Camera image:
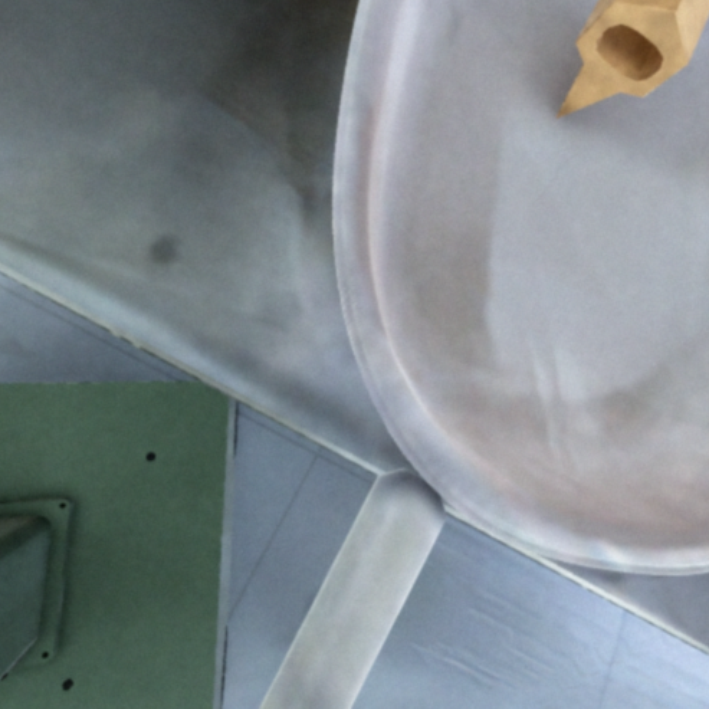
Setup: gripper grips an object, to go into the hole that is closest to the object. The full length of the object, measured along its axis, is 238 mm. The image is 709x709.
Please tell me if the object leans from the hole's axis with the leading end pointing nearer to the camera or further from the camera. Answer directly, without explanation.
Nearer
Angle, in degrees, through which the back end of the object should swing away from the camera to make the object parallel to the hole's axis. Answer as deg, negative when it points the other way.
-2
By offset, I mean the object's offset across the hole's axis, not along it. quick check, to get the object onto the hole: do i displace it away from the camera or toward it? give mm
toward the camera, 7.8 mm
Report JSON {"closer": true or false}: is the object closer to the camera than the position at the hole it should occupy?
{"closer": false}
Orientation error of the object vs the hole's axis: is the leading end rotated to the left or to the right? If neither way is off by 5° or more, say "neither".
neither
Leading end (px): (421, 478)
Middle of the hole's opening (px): (629, 53)
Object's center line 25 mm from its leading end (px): (376, 565)
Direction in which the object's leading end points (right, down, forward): [0.49, -0.82, 0.28]
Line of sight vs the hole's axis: 37°
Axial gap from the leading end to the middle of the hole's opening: 171.6 mm
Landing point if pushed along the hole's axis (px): (620, 70)
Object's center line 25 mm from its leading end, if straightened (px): (377, 567)
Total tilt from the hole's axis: 2°
